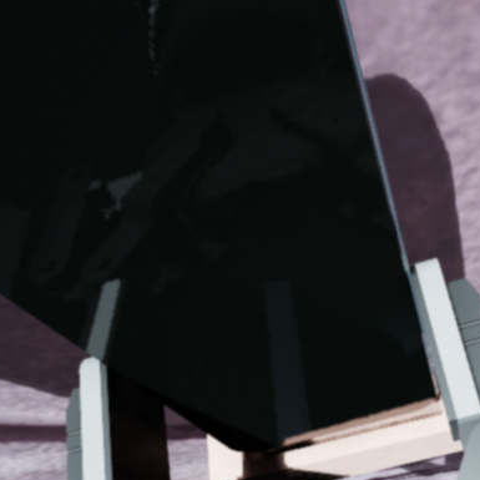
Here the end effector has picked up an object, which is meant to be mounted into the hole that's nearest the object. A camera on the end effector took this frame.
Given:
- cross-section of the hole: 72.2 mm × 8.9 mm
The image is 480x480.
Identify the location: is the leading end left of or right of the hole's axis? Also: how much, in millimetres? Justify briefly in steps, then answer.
Leading end at (337, 421), hole at (340, 426)
Gap along the axis ≈ 5.1 mm
Pushed straight in, it lands at (340, 426)
Its miss has a component of 0.0 px right
Scale that way ≈ 2.77 px/mm
Offset = 0.0 / 2.77 = 0.0 mm
Final answer: 0.0 mm
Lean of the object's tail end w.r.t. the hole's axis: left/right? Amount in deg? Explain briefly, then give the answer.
Leading end at (337, 421)
50 mm back along its center line: (282, 350)
If it were straight, that would be at (284, 363)
The difference has a component of 3.0 px left
At about 3.79 px/mm, that's 3.0 / 3.79 = 0.8 mm
Its tail end leans asin(0.8 / 50) = 1° that way, so its leading end points right
Final answer: left, 1°
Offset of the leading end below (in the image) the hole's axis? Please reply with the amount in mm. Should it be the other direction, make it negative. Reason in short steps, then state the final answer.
Leading end at (337, 421), hole at (340, 426)
Gap along the axis ≈ 5.1 mm
Pushed straight in, it lands at (340, 426)
Its miss has a component of 0.2 px up in the image
Scale that way ≈ 2.74 px/mm
Offset = 0.2 / 2.74 = 0.1 mm
Final answer: -0.1
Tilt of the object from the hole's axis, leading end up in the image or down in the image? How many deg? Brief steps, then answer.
Leading end at (337, 421)
50 mm back along its center line: (282, 350)
If it were straight, that would be at (284, 363)
The difference has a component of 13.8 px up in the image
At about 3.63 px/mm, that's 13.8 / 3.63 = 3.8 mm
Its tail end leans asin(3.8 / 50) = 4° that way, so its leading end points down in the image
Final answer: down, 4°
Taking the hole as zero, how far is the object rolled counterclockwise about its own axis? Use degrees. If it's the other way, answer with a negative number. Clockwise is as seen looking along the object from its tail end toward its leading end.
+1
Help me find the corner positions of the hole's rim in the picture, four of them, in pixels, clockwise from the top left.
(242, 438), (438, 390), (444, 413), (244, 461)
